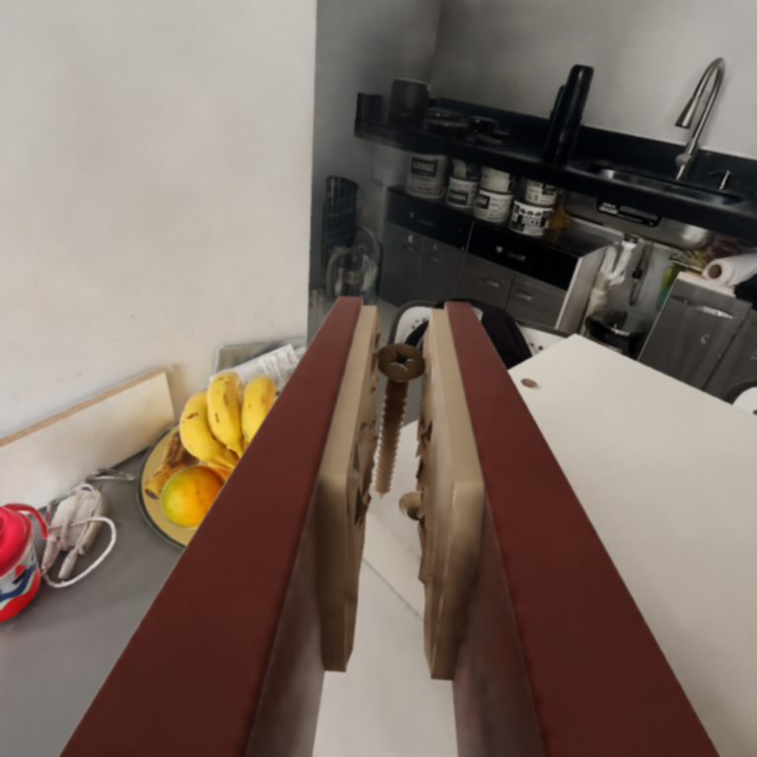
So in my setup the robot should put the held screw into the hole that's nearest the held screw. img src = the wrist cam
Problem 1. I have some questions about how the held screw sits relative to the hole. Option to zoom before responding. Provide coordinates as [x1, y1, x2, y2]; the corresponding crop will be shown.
[260, 370, 520, 630]
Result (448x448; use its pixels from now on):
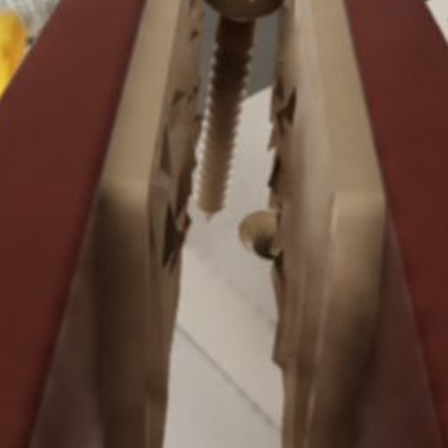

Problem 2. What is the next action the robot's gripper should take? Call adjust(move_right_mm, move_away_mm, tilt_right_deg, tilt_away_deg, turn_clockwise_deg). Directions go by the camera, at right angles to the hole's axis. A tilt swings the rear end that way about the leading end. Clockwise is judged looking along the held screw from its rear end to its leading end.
adjust(7.4, 3.6, 0, 11, 0)
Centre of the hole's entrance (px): x=270, y=235
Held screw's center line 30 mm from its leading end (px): x=234, y=38
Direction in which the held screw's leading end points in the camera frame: [-0.08, 0.71, 0.70]
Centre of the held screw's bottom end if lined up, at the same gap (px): x=275, y=213
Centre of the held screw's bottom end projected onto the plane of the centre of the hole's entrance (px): x=203, y=244
